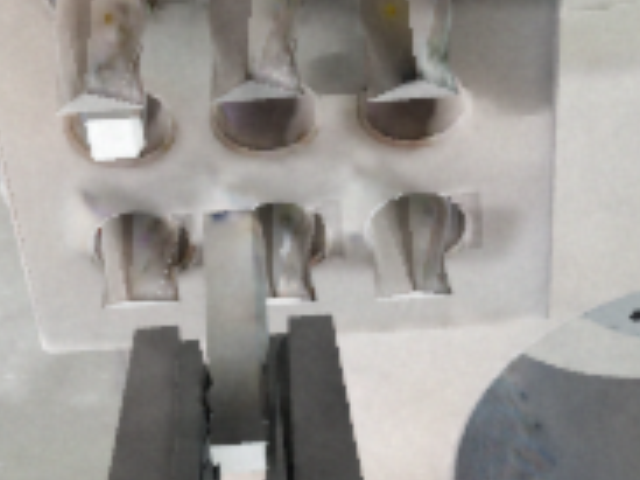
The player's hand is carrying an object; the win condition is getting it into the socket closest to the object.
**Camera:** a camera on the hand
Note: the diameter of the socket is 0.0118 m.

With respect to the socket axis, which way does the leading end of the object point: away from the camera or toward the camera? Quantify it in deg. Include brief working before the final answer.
If it were straight, the object would be seen about 46° from end-on
It's seen about 57° from end-on
Its rear end leans 57 - 46 = 11° away from the camera, so its leading end points toward the camera
=> 11° toward
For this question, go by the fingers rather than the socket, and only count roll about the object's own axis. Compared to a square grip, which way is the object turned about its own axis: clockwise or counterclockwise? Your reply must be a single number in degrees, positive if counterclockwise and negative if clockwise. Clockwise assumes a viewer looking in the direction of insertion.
0
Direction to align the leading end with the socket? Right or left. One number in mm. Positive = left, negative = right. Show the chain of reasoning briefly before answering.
Leading end at (233, 226), socket at (266, 118)
Gap along the axis ≈ 18.7 mm
Pushed straight in, it lands at (233, 105)
Its miss has a component of 33.1 px left
Scale that way ≈ 8.75 px/mm
Offset = 33.1 / 8.75 = 3.8 mm
=> -3.8
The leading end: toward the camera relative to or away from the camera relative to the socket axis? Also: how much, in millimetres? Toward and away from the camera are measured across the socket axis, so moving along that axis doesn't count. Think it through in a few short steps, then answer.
Leading end at (233, 226), socket at (266, 118)
Gap along the axis ≈ 18.7 mm
Pushed straight in, it lands at (233, 105)
Its miss has a component of 13.0 px toward the camera
Scale that way ≈ 6.43 px/mm
Offset = 13.0 / 6.43 = 2.0 mm
=> 2.0 mm toward
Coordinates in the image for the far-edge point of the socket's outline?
(266, 156)
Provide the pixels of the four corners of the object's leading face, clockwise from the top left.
(202, 212), (259, 207), (264, 239), (208, 243)
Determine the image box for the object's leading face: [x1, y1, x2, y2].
[202, 207, 264, 243]
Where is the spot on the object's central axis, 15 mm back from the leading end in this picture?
(239, 351)
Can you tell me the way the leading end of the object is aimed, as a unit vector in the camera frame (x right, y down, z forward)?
[-0.02, -0.75, 0.66]
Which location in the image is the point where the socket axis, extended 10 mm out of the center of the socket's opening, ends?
(268, 180)
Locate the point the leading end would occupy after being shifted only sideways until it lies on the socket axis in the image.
(269, 238)
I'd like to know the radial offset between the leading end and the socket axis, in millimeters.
4.3
